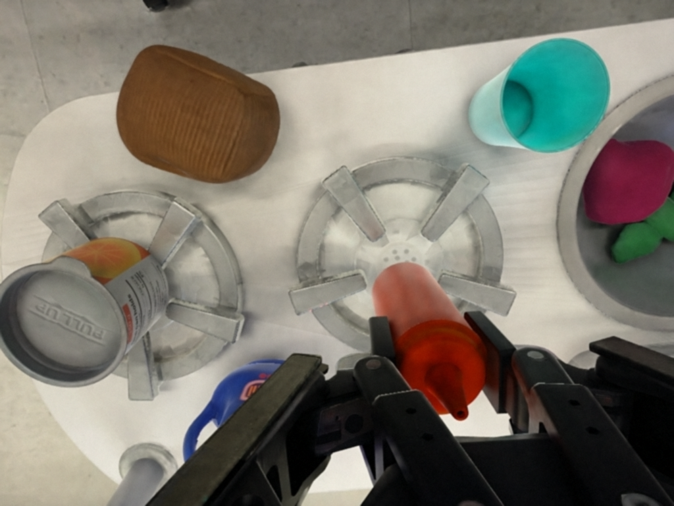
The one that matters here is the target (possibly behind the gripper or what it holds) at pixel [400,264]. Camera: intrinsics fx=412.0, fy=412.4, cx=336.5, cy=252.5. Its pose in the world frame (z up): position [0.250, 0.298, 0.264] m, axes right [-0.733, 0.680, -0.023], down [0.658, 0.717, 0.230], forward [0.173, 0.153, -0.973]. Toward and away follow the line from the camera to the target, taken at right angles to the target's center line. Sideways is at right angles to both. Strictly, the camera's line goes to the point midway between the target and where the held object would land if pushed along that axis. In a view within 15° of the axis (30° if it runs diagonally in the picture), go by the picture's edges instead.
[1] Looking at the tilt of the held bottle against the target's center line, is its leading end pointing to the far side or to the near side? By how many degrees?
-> 1° to the far side

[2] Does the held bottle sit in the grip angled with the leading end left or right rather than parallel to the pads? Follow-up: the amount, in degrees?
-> 0°

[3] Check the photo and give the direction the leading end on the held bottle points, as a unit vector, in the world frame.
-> [0.01, 0.02, -1.00]
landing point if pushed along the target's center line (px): (396, 274)

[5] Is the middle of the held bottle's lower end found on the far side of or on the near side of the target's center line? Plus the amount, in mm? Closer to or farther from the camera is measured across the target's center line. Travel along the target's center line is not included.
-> 5 mm to the far side
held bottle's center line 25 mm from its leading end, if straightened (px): (411, 309)
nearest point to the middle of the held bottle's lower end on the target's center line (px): (408, 281)

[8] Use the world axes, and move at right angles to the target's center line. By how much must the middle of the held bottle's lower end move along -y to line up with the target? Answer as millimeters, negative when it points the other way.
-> 4
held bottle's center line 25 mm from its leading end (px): (411, 308)

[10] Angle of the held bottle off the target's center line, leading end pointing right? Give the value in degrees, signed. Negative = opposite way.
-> 0
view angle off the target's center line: 17°
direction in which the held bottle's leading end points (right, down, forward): [0.02, -0.21, 0.98]
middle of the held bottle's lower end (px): (404, 293)

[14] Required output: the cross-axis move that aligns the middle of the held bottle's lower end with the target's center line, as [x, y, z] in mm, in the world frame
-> [-5.9, -3.6, 0.0]
